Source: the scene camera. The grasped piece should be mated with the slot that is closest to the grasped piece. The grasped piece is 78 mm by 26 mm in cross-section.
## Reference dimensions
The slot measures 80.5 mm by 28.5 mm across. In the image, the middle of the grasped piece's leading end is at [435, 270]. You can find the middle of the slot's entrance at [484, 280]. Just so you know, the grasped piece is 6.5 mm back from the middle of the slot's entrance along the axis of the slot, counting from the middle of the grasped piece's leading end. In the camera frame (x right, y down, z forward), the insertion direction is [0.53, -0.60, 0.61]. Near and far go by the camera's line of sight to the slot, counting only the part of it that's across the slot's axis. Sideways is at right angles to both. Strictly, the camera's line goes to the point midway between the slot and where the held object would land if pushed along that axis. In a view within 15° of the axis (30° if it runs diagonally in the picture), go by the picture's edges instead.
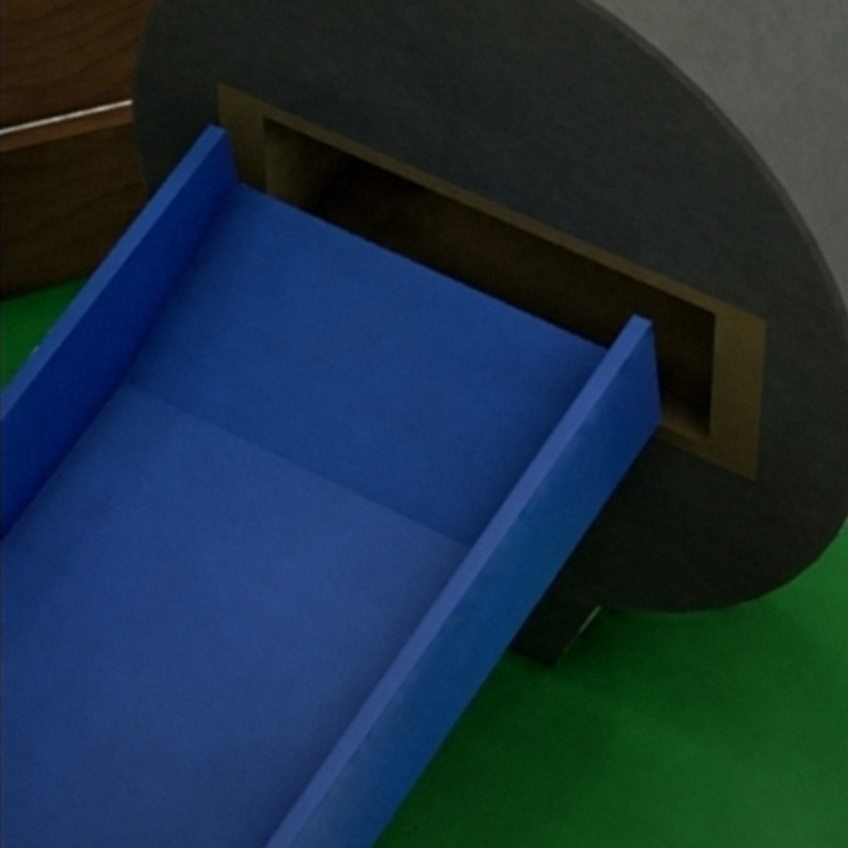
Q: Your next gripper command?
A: Swing the grasped piece's back end 6° left and 10° toward the camera, pivoting on its leading end. Shift the grasped piece 6.5 mm right and 2.1 mm away from the camera. Then slide it straight in.
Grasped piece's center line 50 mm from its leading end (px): [255, 518]
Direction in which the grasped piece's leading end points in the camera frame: [0.51, -0.73, 0.45]
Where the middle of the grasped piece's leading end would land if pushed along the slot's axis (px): [458, 245]
